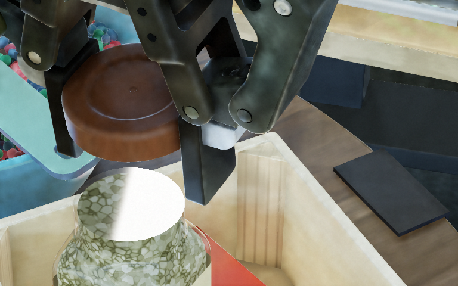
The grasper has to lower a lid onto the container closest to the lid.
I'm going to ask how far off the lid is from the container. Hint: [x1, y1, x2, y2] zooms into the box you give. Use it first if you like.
[50, 30, 290, 270]
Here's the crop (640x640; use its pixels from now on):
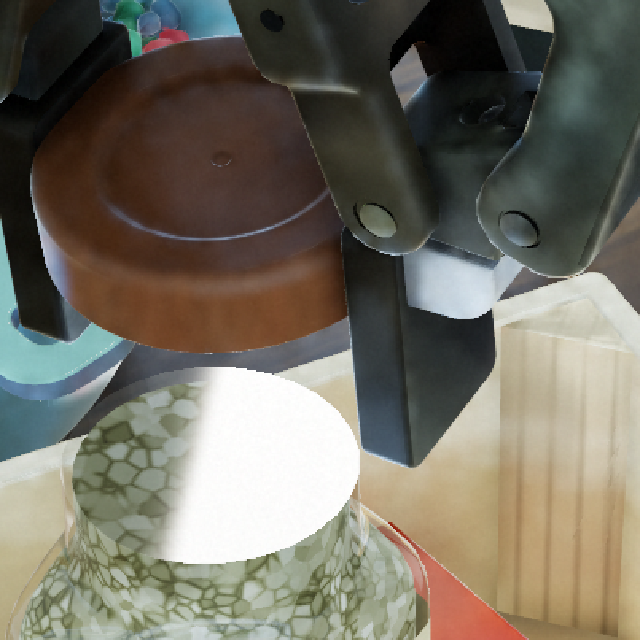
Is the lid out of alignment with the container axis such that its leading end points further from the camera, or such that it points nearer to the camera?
further
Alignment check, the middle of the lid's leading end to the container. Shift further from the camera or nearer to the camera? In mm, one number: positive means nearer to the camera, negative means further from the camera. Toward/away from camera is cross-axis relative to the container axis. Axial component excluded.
1.9
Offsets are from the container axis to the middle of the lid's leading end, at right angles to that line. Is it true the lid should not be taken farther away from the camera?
Yes
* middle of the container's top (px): (210, 461)
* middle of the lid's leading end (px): (232, 225)
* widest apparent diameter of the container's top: 300 px
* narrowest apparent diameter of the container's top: 196 px
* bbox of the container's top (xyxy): [60, 365, 360, 562]
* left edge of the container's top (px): (59, 466)
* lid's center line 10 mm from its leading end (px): (222, 162)
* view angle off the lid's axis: 48°
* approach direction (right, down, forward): [-0.01, 0.77, 0.64]
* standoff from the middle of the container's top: 35.7 mm
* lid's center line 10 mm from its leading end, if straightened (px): (230, 159)
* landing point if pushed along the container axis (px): (238, 450)
